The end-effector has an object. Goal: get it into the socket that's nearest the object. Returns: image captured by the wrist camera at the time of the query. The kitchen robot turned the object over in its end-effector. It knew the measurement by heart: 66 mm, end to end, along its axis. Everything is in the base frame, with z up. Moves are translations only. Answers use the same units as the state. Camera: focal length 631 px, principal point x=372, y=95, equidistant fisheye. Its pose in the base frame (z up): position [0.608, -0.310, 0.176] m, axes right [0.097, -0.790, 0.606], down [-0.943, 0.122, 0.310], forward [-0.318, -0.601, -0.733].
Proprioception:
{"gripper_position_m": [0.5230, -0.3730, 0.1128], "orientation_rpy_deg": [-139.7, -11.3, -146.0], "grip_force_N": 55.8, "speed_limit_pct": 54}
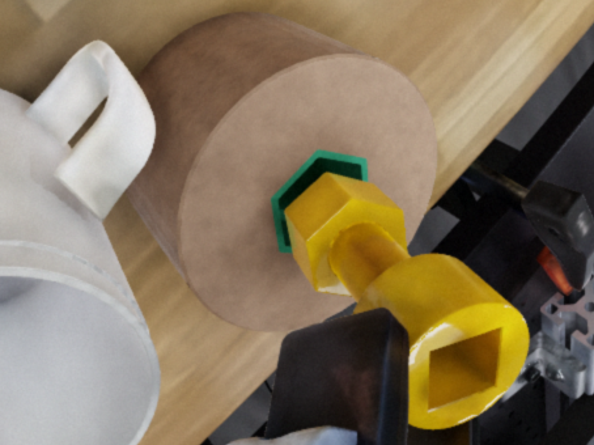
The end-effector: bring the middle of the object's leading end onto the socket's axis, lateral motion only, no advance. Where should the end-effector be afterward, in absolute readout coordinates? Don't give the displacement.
[0.5239, -0.3743, 0.1128]
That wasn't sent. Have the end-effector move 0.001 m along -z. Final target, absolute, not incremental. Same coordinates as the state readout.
[0.5230, -0.3730, 0.1118]
